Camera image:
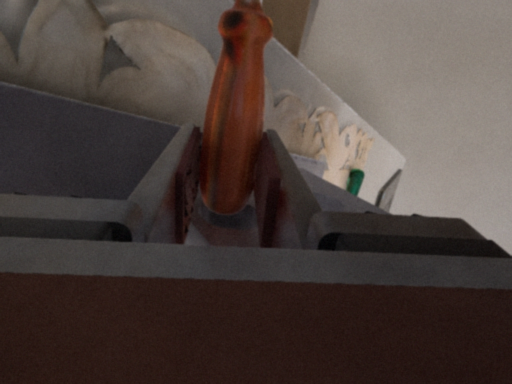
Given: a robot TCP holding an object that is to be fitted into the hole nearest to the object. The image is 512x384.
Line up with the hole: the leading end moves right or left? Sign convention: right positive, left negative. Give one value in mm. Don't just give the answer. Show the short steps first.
Leading end at (223, 210), hole at (231, 213)
Gap along the axis ≈ 0.2 mm
Pushed straight in, it lands at (223, 210)
Its miss has a component of 8.6 px left
Scale that way ≈ 2.73 px/mm
Offset = 8.6 / 2.73 = 3.2 mm
Answer: 3.2
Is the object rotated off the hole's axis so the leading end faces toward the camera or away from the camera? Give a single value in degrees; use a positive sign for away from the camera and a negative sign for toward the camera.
2
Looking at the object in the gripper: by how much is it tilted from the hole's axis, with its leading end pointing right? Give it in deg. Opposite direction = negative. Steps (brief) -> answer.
Leading end at (223, 210)
50 mm back along its center line: (241, 66)
If it were straight, that would be at (242, 67)
The difference has a component of 1.6 px left
At about 3.22 px/mm, that's 1.6 / 3.22 = 0.5 mm
Its back end leans asin(0.5 / 50) = 1° that way, so its leading end points right
Answer: 1
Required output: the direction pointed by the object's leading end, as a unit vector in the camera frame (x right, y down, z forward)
[-0.15, 0.91, 0.39]
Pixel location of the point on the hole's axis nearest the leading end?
(231, 213)
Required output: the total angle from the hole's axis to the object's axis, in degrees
2 degrees
